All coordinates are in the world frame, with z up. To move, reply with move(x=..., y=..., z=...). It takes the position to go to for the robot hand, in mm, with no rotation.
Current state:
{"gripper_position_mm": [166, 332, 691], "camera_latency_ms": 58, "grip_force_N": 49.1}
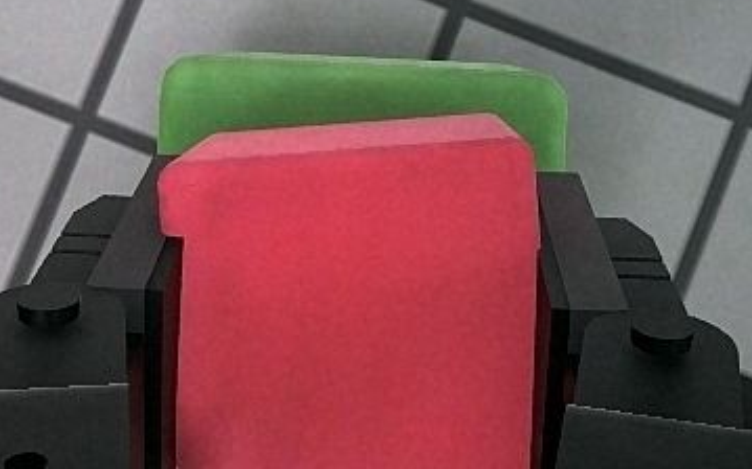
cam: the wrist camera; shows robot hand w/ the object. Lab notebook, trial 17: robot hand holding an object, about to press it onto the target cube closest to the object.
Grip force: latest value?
49.1 N
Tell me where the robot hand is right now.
[166, 332, 691]
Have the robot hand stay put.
move(x=166, y=332, z=691)
